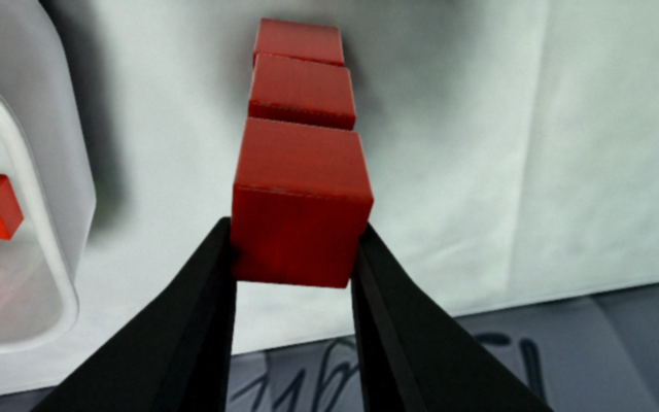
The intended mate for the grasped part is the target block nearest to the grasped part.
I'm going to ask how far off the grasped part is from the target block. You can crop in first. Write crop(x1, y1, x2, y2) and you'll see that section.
crop(200, 40, 500, 340)
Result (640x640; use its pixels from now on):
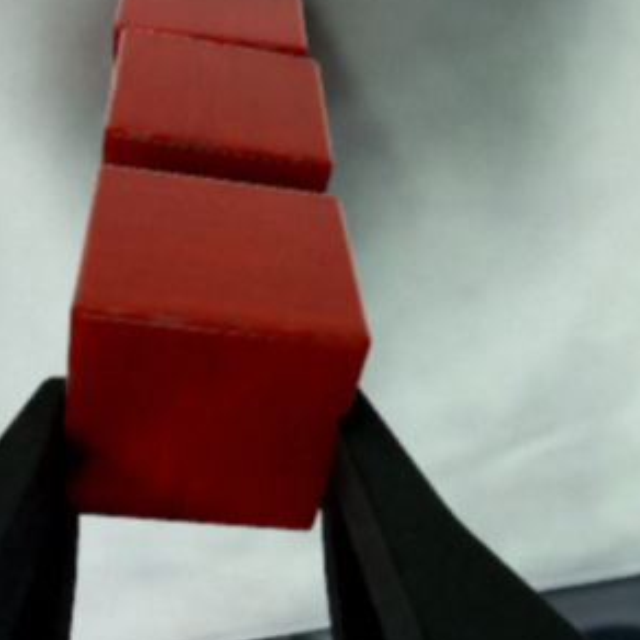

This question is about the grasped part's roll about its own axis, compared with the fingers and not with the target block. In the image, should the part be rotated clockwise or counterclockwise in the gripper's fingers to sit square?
counterclockwise

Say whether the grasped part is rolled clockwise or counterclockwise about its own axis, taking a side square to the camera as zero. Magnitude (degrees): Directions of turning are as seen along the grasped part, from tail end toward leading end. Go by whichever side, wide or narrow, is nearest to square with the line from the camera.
clockwise, 7.8°

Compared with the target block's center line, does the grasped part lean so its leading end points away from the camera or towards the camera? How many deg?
away, 4.8°

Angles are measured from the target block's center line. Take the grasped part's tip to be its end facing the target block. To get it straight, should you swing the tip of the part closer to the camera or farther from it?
closer
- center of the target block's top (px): (204, 239)
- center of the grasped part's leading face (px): (205, 278)
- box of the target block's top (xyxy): [87, 126, 337, 332]
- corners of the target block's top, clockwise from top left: (103, 126), (337, 163), (288, 332), (87, 307)
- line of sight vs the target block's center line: 36.9°
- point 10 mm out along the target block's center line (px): (203, 283)
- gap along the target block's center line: 0.0090 m
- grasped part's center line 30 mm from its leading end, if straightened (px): (201, 444)
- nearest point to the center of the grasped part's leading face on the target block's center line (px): (203, 278)
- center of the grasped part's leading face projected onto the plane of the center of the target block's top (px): (206, 239)
